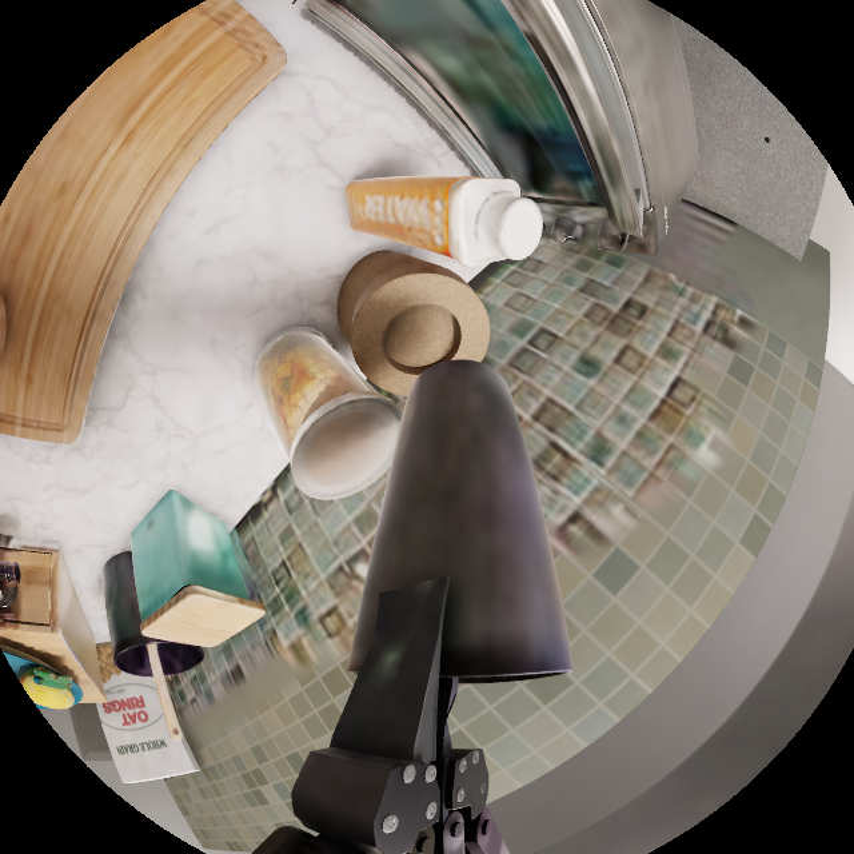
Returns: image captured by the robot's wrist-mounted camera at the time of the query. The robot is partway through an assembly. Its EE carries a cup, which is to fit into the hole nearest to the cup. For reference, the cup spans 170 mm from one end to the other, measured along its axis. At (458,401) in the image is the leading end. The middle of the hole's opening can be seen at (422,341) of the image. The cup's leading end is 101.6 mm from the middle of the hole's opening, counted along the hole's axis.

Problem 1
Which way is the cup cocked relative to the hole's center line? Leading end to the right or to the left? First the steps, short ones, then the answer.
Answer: Leading end at (458,401)
50 mm back along its center line: (459,457)
If it were straight, that would be at (476,455)
The difference has a component of 16.6 px to the left
At about 1.72 px/mm, that's 16.6 / 1.72 = 9.7 mm
Its tail end leans asin(9.7 / 50) = 11° that way, so its leading end points to the right
Answer: right
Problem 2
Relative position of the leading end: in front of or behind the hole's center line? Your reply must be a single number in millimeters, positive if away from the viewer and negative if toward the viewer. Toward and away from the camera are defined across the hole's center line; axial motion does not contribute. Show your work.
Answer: Leading end at (458,401), hole at (422,341)
Gap along the axis ≈ 101.6 mm
Pushed straight in, it lands at (434,333)
Its miss has a component of 3.3 px toward the viewer
Scale that way ≈ 0.93 px/mm
Offset = 3.3 / 0.93 = 3.5 mm
Answer: -3.5
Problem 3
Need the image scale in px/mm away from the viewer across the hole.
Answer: 0.9
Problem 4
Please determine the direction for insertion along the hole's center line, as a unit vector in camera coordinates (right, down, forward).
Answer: [-0.14, -0.68, 0.72]
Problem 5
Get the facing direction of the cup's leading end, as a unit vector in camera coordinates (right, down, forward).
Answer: [0.05, -0.70, 0.71]
